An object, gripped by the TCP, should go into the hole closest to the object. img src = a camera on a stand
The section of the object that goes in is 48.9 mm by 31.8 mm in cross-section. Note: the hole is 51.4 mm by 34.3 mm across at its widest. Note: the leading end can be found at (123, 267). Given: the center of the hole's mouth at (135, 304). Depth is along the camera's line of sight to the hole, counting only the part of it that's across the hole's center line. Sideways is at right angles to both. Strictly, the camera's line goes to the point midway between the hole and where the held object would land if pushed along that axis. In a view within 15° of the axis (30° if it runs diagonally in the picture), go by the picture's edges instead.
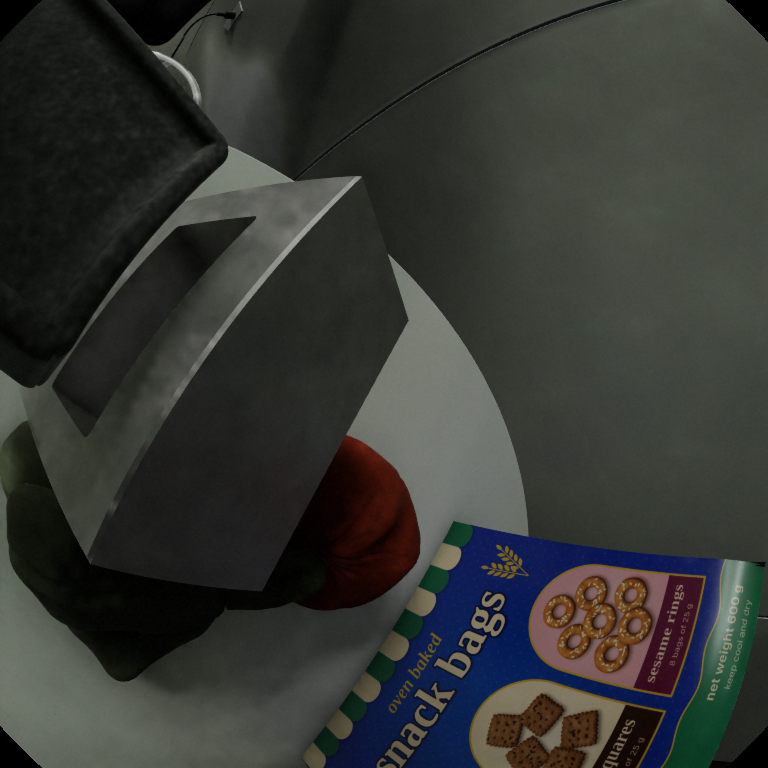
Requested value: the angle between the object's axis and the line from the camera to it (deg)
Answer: 88
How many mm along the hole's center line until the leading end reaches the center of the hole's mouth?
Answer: 10 mm
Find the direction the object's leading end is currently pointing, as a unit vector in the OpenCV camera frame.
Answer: [0.47, 0.52, 0.72]
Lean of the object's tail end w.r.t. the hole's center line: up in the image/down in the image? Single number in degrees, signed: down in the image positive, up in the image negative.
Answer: +6
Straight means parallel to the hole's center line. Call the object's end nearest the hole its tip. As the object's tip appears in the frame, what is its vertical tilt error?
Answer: Tip tilted up
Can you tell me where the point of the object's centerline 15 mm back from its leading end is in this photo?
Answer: (65, 212)
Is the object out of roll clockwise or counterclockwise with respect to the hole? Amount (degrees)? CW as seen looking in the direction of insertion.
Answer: 16° counterclockwise
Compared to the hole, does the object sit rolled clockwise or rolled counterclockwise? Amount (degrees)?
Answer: 16° counterclockwise
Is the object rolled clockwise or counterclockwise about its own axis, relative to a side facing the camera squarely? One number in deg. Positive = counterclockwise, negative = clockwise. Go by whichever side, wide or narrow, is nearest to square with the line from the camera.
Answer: +28
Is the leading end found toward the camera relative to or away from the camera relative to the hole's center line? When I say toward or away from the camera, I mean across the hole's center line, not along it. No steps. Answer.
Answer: Toward
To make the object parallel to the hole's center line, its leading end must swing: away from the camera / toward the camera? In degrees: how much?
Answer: 12° away
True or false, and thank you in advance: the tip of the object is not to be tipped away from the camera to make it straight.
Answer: False
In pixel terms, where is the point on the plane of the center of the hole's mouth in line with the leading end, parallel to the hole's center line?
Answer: (157, 304)
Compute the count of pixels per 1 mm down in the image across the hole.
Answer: 4.9
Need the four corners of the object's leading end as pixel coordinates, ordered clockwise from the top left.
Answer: (156, 223), (235, 154), (64, 366), (42, 390)
